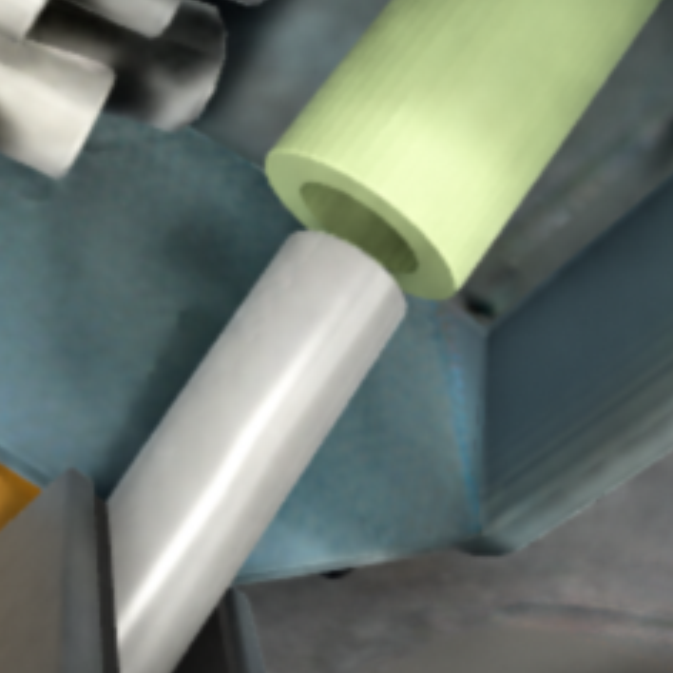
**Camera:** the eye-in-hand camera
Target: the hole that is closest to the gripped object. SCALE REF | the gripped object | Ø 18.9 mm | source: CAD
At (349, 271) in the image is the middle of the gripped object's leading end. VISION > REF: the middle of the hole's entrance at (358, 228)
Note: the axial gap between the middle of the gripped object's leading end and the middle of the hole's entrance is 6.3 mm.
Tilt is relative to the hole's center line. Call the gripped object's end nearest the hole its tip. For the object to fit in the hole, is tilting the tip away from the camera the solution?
No
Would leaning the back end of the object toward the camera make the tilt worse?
Yes
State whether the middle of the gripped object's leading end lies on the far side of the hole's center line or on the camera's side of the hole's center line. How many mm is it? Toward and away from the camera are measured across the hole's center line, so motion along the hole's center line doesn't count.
1.7 mm to the camera's side
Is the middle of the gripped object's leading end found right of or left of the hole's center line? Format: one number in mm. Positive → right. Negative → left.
2.5
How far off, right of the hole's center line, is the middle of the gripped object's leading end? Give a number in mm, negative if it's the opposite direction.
2.5
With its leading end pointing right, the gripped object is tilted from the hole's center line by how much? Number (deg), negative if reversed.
-2
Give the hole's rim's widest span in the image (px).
143
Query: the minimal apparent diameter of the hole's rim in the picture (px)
44
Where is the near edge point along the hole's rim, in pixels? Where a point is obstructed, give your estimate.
(371, 209)
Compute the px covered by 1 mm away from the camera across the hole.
2.2
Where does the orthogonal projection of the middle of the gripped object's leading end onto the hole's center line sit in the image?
(332, 263)
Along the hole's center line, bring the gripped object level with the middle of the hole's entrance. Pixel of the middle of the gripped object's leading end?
(375, 236)
